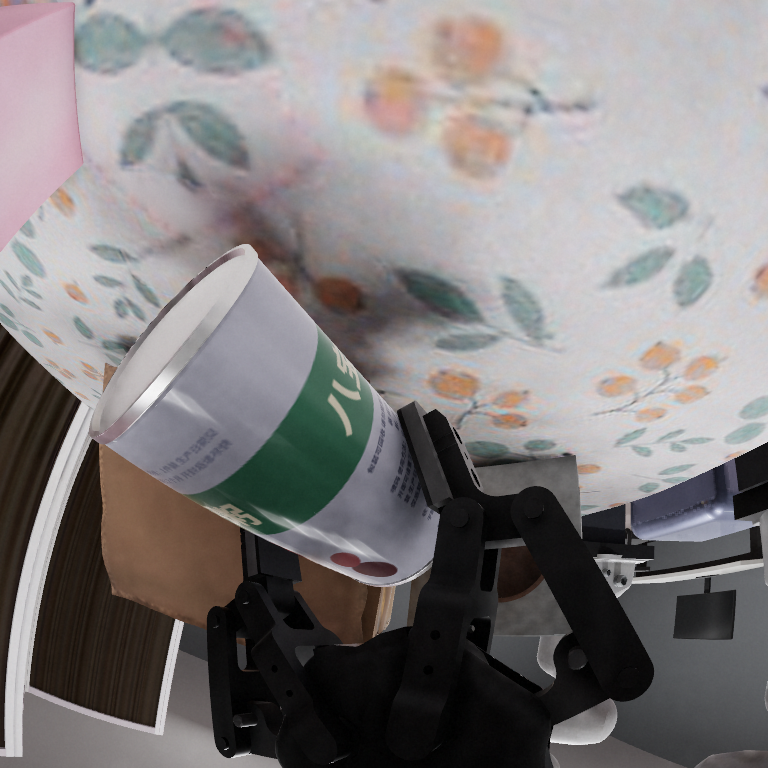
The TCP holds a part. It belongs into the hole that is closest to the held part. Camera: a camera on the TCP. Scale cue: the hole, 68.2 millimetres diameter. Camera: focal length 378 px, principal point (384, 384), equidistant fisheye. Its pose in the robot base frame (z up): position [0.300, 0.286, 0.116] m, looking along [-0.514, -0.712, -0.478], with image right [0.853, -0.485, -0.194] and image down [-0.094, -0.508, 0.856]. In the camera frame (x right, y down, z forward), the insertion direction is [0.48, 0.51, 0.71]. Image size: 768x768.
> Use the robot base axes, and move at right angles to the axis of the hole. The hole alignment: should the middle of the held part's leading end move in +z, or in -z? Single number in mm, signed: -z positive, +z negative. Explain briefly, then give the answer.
Move down in the image ≈ -10.9 mm, along [-0.36, 0.00, 0.93]
Move away from the camera ≈ -18.4 mm, along [-0.93, 0.00, -0.36]
z: -10.9 × 0.93 + -18.4 × -0.36 = -3.5 mm
Final answer: 3.5
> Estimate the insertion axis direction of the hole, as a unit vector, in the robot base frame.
[0.00, -1.00, 0.00]
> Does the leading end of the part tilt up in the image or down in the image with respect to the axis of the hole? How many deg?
down, 5°
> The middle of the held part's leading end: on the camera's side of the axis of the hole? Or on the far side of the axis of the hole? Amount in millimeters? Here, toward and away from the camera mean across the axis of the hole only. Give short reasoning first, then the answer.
Leading end at (390, 515), hole at (500, 549)
Gap along the axis ≈ 119.1 mm
Pushed straight in, it lands at (471, 552)
Its miss has a component of 24.8 px away from the camera
Scale that way ≈ 1.35 px/mm
Offset = 24.8 / 1.35 = 18.4 mm
Final answer: far side, 18.4 mm
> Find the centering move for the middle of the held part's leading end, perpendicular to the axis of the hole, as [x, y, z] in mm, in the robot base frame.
[21.1, 0.0, -3.5]
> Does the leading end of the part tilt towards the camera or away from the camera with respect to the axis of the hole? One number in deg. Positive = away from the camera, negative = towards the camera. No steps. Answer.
-6
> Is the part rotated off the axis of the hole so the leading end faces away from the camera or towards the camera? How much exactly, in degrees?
towards, 6°
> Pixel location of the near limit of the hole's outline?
(544, 569)
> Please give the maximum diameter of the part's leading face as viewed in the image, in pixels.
145 px
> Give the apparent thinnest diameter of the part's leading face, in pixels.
116 px
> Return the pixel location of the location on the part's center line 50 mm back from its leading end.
(317, 463)
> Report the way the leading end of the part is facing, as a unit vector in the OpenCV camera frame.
[0.51, 0.60, 0.62]
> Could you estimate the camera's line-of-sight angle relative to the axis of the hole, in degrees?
15°
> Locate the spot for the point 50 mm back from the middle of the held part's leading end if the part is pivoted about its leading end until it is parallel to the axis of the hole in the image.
(319, 479)
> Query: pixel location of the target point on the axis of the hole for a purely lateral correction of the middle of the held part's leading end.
(436, 511)
